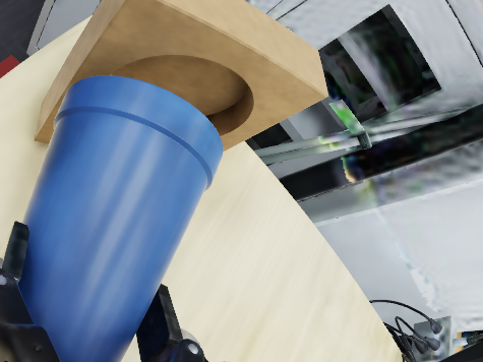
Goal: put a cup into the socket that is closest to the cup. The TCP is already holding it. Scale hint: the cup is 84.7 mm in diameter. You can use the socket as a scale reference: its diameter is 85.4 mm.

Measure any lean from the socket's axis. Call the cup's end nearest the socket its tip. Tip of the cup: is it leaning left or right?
Right.
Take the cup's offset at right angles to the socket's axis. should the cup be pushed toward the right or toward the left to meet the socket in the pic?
toward the right
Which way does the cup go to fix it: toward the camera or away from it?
Away from the camera, 8.4 mm.
